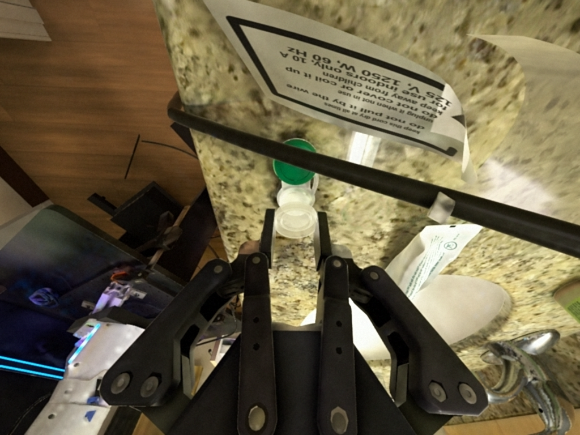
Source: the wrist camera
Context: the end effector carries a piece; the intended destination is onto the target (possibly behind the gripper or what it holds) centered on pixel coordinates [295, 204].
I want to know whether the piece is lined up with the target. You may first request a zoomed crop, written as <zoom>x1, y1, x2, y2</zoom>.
<zoom>240, 170, 340, 270</zoom>
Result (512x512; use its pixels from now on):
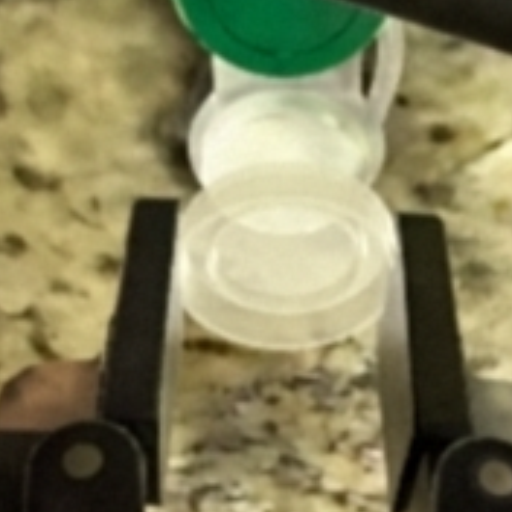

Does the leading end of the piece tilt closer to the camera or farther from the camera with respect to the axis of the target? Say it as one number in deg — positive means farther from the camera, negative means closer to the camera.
-6.4

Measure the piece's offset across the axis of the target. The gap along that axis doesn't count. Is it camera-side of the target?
Yes.

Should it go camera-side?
No.
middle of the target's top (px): (285, 174)
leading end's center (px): (286, 242)
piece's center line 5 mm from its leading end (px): (285, 267)
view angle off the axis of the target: 35.3°
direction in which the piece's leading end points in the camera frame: [0.04, -0.72, 0.70]
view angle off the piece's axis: 45.7°
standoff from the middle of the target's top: 19 mm
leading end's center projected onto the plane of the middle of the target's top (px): (287, 166)
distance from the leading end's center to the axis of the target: 2 mm
